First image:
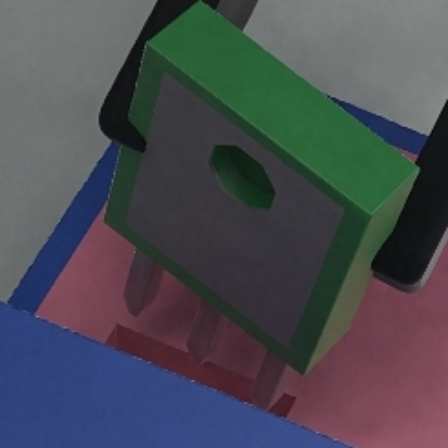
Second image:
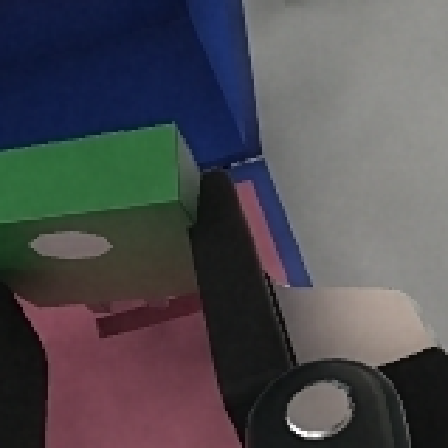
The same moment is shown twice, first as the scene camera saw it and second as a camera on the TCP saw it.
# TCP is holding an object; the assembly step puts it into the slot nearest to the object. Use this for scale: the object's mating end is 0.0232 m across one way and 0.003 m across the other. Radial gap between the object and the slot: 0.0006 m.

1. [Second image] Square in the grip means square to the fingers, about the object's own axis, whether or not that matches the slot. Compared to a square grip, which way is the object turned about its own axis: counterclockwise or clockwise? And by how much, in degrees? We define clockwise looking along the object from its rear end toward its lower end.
Clockwise, 13°
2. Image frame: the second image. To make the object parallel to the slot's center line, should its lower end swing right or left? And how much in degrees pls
Left, 8°
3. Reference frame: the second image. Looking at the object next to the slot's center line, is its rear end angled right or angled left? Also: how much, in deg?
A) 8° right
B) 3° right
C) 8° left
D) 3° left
C
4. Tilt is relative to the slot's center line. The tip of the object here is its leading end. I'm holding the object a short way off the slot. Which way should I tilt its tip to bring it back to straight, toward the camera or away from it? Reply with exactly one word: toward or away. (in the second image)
toward
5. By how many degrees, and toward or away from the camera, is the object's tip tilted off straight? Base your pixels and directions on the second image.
4 degrees, away from the camera.
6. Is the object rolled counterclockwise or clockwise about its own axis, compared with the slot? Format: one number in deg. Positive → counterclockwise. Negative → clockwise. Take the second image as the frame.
-13
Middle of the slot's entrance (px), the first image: [199, 372]
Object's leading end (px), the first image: [197, 361]
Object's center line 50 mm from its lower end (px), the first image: [277, 127]
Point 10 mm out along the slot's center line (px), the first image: [199, 333]
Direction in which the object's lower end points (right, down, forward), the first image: [-0.36, 0.52, 0.77]
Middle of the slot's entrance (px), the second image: [165, 310]
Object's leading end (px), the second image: [164, 304]
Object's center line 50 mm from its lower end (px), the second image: [55, 194]
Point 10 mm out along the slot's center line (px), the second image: [156, 289]
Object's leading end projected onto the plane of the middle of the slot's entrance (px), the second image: [166, 310]
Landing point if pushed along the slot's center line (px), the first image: [196, 371]
